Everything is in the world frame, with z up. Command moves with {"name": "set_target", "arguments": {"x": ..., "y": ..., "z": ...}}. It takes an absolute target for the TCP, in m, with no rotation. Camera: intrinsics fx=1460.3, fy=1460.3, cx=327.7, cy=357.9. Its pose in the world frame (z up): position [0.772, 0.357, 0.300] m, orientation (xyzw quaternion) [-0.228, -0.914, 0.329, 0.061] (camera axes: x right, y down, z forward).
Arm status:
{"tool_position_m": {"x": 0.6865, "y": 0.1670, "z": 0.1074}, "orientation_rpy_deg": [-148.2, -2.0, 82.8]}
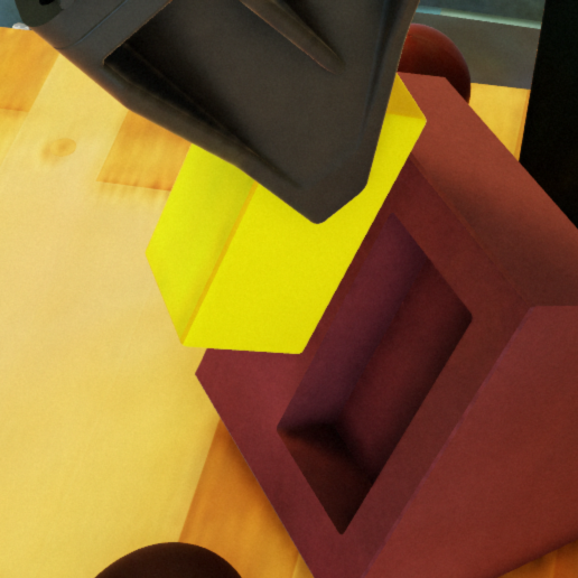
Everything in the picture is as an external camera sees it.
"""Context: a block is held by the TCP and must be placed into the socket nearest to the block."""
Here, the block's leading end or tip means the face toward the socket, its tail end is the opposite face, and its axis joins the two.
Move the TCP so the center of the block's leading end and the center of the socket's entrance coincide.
{"name": "set_target", "arguments": {"x": 0.6902, "y": 0.1846, "z": 0.0714}}

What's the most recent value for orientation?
[-148.2, -2.0, 82.8]
